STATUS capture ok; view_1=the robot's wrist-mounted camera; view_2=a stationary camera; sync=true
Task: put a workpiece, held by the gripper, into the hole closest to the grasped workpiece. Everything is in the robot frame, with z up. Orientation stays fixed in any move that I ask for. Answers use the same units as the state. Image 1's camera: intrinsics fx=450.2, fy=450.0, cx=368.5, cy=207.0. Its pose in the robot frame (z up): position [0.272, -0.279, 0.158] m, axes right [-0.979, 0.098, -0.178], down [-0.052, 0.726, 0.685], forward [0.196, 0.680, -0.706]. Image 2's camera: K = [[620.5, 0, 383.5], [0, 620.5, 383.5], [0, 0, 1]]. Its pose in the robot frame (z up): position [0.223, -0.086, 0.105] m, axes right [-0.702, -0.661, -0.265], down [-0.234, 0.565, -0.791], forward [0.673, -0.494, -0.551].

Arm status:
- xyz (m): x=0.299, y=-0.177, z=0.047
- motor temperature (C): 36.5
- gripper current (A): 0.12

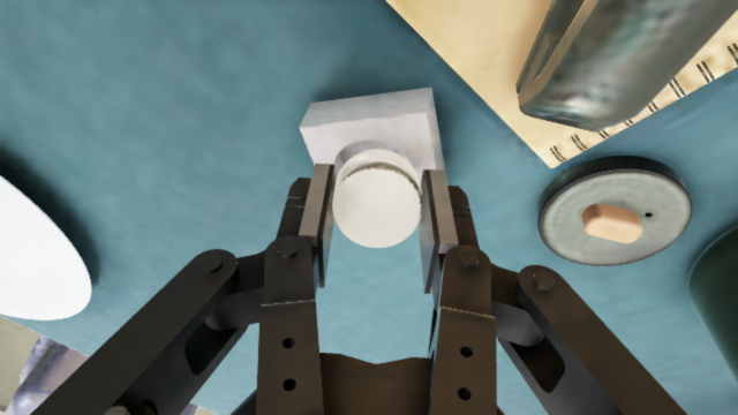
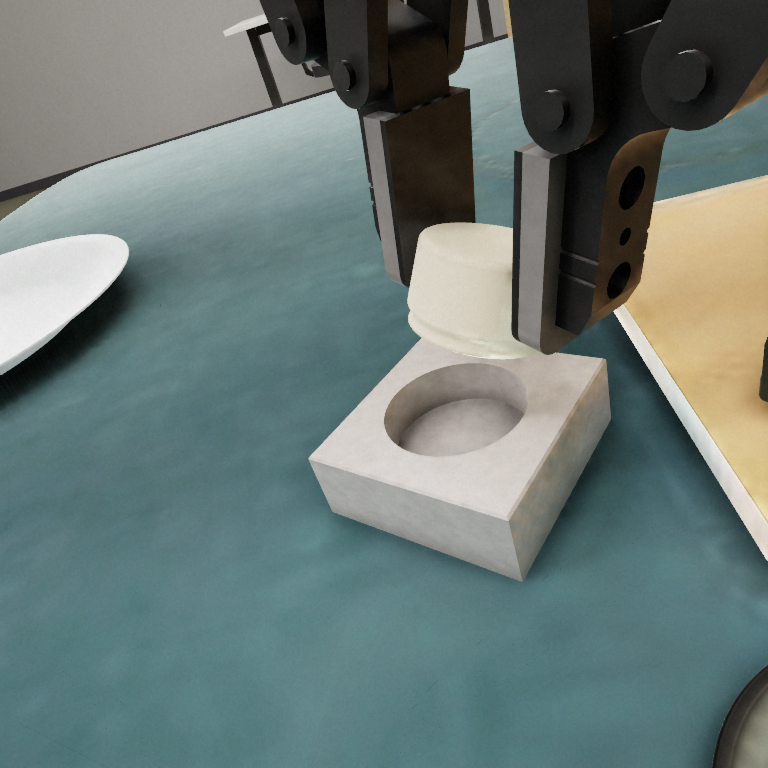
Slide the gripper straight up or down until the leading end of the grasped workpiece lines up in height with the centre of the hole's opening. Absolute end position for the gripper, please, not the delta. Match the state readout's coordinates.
x=0.299, y=-0.177, z=0.029
